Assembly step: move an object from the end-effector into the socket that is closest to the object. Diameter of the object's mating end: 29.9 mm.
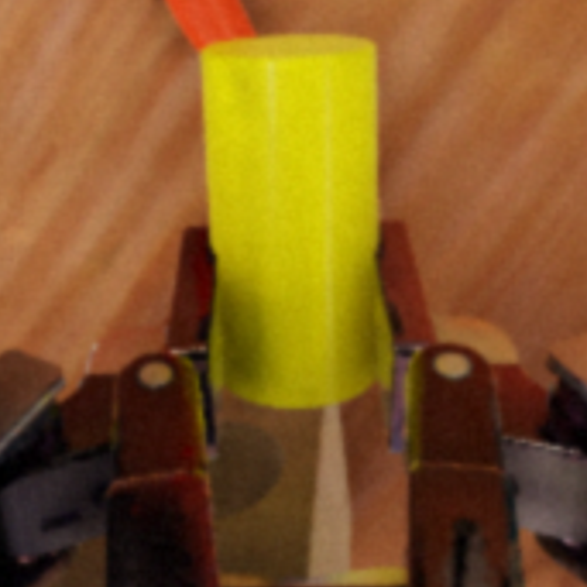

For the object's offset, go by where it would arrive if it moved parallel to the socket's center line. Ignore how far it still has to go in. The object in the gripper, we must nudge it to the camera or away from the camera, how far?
Away from the camera, 6.1 mm.

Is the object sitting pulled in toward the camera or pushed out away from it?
Pulled in toward the camera, 6.1 mm.

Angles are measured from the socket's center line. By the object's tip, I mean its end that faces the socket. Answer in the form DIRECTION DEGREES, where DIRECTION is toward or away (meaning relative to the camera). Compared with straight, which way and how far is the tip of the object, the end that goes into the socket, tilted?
toward 3

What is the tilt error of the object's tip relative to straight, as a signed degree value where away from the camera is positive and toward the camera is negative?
-3°

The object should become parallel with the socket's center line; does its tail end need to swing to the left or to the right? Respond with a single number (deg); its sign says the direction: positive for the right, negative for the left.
-5

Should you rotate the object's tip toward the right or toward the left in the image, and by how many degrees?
Toward the right, 5°
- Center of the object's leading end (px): (298, 367)
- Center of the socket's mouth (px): (205, 467)
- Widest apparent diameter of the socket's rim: 161 px
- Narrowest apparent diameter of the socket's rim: 99 px
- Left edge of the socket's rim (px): (125, 481)
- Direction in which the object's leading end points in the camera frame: [0.04, 0.98, 0.20]
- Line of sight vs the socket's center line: 54°

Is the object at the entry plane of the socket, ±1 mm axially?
No
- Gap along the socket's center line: 21.9 mm
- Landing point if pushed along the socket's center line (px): (311, 469)
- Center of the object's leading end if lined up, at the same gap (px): (189, 368)
